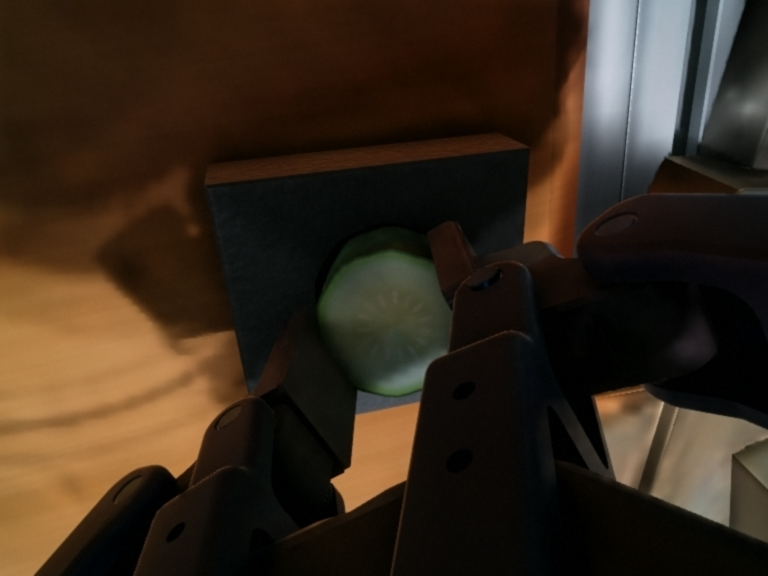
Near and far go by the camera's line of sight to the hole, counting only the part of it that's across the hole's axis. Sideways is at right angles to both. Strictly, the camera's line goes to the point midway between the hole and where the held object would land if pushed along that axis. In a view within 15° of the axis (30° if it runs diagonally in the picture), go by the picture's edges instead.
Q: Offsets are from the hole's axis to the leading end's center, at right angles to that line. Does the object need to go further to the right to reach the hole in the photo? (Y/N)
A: N

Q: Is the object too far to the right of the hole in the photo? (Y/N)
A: Y

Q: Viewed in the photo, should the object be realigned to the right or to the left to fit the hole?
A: Left

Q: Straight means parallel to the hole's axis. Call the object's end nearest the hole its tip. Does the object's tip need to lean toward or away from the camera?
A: It needs to lean toward the camera.

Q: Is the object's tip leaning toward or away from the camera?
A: It's leaning away from the camera.

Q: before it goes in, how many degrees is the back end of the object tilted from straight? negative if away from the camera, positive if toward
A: +13.0°

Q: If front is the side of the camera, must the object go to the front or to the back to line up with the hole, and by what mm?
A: To the back, 2.5 mm.

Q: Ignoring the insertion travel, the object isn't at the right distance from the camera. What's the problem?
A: It's too close to the camera.

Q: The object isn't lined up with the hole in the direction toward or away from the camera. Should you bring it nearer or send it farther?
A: Farther

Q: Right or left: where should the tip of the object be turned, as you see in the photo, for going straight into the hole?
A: left

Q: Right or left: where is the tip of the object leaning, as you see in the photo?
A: right
